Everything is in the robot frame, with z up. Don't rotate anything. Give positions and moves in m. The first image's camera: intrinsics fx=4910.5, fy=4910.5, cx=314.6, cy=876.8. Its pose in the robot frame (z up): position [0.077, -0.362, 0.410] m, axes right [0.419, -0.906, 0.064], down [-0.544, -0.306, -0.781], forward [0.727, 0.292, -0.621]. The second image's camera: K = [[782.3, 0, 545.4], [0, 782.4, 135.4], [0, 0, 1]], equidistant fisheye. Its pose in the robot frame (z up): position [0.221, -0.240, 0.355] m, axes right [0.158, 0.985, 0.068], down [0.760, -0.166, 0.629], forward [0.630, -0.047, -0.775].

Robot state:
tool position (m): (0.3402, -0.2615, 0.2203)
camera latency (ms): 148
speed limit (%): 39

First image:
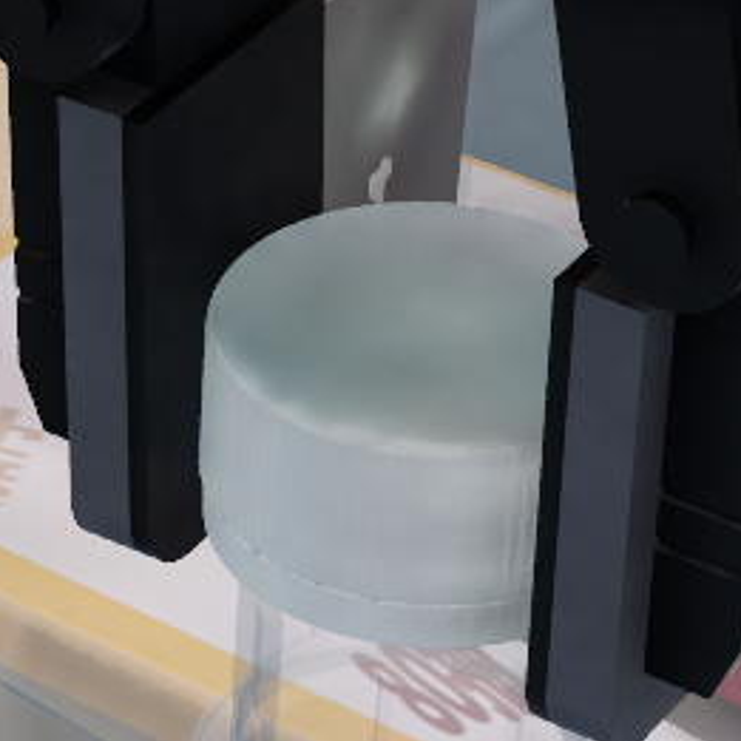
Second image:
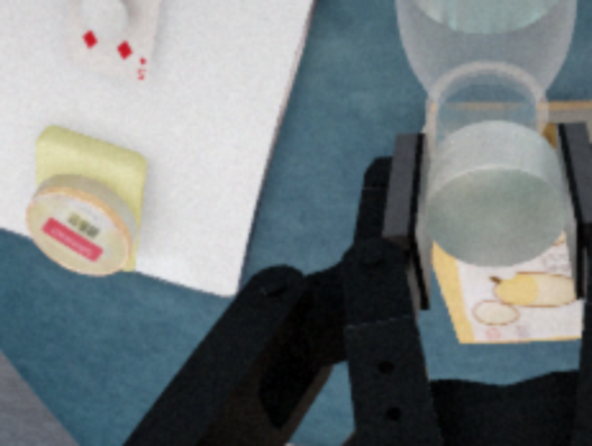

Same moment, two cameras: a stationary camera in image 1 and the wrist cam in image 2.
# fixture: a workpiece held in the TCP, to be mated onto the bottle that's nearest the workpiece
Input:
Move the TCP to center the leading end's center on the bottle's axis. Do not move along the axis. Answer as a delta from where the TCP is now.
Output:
(-0.0021, -0.0012, 0.0000)
